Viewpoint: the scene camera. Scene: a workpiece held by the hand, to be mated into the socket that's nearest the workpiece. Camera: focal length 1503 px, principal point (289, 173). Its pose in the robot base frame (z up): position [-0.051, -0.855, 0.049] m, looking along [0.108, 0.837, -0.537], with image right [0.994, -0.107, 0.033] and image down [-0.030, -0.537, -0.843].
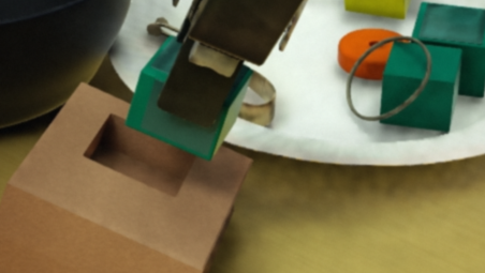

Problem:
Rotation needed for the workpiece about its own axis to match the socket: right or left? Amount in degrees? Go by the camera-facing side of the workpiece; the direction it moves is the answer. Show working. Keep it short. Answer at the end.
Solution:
Across its leading end, its midline runs from (138, 106) to (223, 142)
Matched to the socket, that would run from (138, 107) to (223, 140)
So it's rolled about 3° left
So: Right, 3°
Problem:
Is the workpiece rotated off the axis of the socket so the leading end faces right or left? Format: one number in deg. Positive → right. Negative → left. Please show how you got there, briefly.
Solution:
Leading end at (181, 124)
10 mm back along its center line: (188, 102)
If it were straight, that would be at (189, 103)
The difference has a component of 1.8 px left
At about 2.67 px/mm, that's 1.8 / 2.67 = 0.7 mm
Its rear end leans asin(0.7 / 10) = 4° that way, so its leading end points right
So: 4
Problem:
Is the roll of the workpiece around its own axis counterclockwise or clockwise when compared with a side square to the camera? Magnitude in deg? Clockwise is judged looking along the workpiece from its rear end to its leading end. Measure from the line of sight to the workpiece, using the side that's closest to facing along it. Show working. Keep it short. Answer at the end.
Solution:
Across its leading end, its midline runs from (138, 106) to (223, 142)
Square to the camera, that would run from (137, 109) to (224, 138)
So it's rolled about 9° clockwise
So: Clockwise, 9°
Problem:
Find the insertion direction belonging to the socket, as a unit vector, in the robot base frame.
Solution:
[-0.34, 0.05, -0.94]
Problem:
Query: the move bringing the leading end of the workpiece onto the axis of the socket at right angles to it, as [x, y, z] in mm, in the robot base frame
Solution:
[-8.7, 0.9, 3.2]
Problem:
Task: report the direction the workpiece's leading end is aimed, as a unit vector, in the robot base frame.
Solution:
[-0.27, 0.05, -0.96]
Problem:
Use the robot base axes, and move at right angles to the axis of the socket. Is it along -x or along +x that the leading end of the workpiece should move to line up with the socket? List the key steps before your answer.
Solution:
Move right ≈ -9.2 mm, along [0.91, -0.23, -0.34]
Move to the far side ≈ -1.3 mm, along [0.23, 0.97, -0.03]
x: -9.2 × 0.91 + -1.3 × 0.23 = -8.7 mm
So: -x
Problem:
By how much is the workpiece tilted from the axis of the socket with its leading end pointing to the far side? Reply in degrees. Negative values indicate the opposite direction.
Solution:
1
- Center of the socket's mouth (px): (142, 154)
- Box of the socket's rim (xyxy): [82, 112, 199, 197]
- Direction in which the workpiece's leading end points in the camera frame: [-0.30, 0.79, 0.53]
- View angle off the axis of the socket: 58°
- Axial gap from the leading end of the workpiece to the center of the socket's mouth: 18.2 mm
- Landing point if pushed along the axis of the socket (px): (165, 161)
